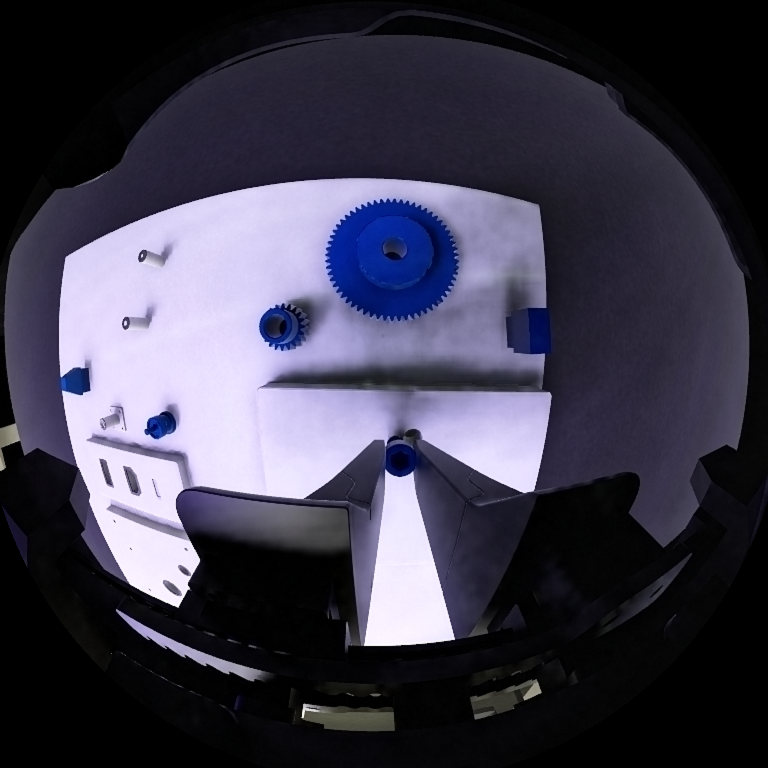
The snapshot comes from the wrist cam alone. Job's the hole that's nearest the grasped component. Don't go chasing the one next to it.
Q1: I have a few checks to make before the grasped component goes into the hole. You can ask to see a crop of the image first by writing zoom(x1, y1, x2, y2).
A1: zoom(350, 410, 450, 510)
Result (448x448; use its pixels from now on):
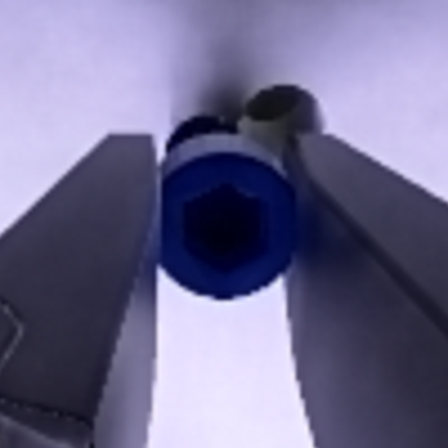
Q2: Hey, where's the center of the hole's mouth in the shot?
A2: (282, 125)
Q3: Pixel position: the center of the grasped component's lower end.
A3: (204, 152)
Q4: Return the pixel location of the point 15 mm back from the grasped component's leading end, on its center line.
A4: (213, 188)
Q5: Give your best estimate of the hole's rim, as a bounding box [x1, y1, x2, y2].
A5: [240, 85, 324, 165]
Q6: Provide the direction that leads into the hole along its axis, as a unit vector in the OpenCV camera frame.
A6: [-0.04, -0.15, 0.99]
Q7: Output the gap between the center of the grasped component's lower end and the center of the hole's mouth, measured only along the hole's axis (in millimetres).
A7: 1.7
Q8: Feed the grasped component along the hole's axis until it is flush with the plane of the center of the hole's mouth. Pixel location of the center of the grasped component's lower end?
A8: (203, 147)
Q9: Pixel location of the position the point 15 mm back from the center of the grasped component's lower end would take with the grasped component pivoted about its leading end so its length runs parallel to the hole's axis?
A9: (217, 211)
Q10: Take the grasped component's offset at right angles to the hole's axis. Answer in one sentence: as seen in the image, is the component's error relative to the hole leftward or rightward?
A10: Its error is leftward.
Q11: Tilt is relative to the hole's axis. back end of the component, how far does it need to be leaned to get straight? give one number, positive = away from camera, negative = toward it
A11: +9°
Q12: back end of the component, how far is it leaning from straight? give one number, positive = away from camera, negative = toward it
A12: -9°
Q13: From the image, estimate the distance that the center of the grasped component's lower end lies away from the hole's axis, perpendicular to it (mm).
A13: 8.6
